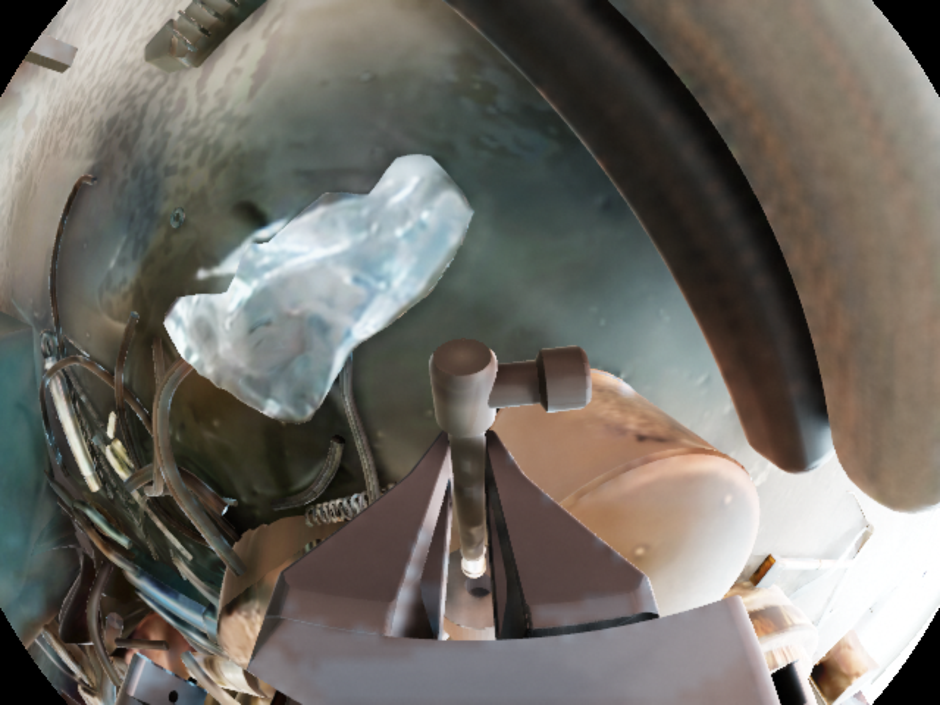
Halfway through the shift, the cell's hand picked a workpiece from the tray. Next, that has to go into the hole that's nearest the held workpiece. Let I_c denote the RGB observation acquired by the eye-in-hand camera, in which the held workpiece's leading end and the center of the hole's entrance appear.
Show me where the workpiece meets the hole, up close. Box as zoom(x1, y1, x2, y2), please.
zoom(390, 470, 540, 620)
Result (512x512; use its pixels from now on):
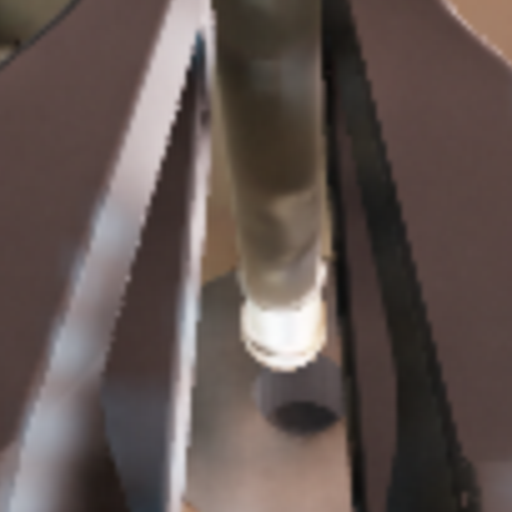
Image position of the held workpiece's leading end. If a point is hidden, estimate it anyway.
(284, 334)
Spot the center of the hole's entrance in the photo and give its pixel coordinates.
(302, 392)
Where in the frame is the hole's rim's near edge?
(303, 435)
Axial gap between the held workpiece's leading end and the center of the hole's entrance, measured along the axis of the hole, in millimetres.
25 mm
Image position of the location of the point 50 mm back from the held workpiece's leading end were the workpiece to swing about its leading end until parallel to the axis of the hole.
(281, 177)
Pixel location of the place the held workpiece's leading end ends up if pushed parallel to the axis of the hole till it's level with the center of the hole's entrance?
(286, 392)
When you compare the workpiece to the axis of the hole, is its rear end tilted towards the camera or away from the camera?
Towards
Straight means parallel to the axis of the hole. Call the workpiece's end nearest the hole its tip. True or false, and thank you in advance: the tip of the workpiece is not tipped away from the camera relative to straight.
False
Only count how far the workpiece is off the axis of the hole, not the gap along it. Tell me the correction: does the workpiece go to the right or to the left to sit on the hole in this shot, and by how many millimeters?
To the right, 3 millimeters
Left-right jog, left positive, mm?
-3 mm
